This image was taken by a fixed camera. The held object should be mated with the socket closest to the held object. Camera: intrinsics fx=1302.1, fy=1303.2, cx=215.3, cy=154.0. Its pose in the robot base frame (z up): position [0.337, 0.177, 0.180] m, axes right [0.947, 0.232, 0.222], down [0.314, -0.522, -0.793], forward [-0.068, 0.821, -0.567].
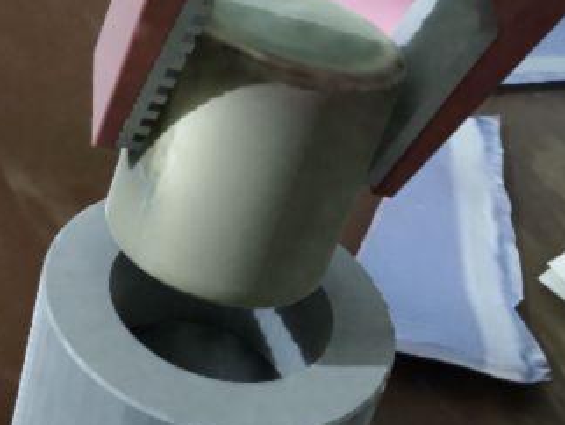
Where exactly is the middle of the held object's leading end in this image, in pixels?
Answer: (214, 242)
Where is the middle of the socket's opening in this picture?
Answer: (222, 297)
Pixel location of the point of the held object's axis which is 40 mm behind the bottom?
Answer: (289, 28)
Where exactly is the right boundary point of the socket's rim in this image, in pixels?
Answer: (333, 331)
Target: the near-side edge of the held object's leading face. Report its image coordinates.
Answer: (195, 302)
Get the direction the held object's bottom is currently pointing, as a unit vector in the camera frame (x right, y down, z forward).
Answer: [-0.29, 0.84, 0.45]
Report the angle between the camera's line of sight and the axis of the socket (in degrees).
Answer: 50 degrees
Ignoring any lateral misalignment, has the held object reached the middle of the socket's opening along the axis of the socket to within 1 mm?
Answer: No
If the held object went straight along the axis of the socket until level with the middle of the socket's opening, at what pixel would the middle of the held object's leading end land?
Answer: (202, 280)
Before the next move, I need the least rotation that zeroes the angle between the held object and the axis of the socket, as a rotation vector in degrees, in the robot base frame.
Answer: [8, -2, 0]
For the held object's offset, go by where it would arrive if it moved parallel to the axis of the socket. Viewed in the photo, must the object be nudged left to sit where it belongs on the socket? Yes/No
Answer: No
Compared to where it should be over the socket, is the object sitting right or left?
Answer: left
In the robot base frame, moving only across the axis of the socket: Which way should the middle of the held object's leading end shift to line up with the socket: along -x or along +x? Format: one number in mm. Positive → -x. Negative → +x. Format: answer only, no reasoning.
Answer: -4.1
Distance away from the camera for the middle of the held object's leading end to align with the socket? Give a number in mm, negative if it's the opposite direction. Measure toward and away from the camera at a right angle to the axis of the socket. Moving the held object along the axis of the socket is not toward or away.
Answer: -2.9
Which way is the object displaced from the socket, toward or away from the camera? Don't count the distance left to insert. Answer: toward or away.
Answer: away
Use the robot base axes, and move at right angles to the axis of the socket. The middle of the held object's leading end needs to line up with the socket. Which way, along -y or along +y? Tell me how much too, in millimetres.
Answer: -y, 2.7 mm
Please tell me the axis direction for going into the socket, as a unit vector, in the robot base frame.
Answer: [0.00, 0.00, -1.00]
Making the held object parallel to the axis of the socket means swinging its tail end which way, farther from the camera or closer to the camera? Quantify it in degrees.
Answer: Closer, 8 degrees
